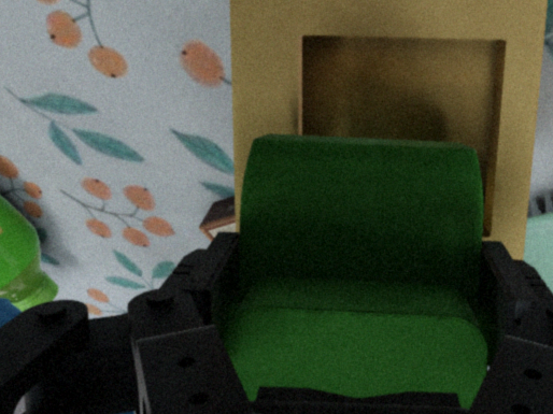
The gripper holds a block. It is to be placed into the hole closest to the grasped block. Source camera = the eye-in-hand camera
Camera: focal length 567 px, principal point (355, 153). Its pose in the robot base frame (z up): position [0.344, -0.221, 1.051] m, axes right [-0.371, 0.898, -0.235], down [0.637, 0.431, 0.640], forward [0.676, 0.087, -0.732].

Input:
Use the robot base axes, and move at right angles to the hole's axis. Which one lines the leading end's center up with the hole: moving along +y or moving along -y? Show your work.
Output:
Move right ≈ 15.8 mm, along [-0.46, 0.84, -0.27]
Move to the far side ≈ -27.4 mm, along [0.73, 0.54, 0.43]
y: 15.8 × 0.84 + -27.4 × 0.54 = -1.5 mm
=> -y
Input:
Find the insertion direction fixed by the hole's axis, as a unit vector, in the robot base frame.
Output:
[0.51, 0.00, -0.86]
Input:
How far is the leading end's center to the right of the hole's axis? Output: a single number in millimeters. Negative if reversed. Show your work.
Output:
Leading end at (359, 234), hole at (398, 140)
Gap along the axis ≈ 10.9 mm
Pushed straight in, it lands at (359, 222)
Its miss has a component of 47.0 px left
Scale that way ≈ 2.98 px/mm
Offset = 47.0 / 2.98 = 15.8 mm
=> -15.8
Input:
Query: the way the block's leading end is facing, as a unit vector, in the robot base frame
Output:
[0.61, 0.06, -0.79]
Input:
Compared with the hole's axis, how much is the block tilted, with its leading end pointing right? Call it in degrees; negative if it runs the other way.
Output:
-1
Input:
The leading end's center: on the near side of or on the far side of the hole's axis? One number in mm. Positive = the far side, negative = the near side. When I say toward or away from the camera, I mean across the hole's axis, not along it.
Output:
27.4
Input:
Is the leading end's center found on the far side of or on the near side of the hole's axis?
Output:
Far side
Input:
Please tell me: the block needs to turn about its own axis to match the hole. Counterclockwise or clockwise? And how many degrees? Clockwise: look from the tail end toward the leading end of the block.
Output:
1° counterclockwise
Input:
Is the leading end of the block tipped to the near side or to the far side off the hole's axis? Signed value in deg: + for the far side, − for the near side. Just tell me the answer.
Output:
8
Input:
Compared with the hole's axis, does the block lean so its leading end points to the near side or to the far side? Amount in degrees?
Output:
8° to the far side
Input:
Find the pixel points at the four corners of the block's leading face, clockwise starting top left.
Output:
(266, 133), (461, 142), (449, 332), (260, 323)
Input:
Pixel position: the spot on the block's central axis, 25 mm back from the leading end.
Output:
(359, 255)
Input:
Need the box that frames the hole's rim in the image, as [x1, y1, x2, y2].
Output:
[298, 34, 506, 237]
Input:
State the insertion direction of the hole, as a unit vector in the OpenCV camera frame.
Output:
[0.01, -0.22, 0.97]
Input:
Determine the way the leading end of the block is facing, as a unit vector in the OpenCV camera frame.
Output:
[0.01, -0.09, 1.00]
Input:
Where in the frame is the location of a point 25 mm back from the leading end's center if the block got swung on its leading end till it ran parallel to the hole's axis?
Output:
(359, 266)
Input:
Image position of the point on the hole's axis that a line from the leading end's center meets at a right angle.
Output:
(400, 147)
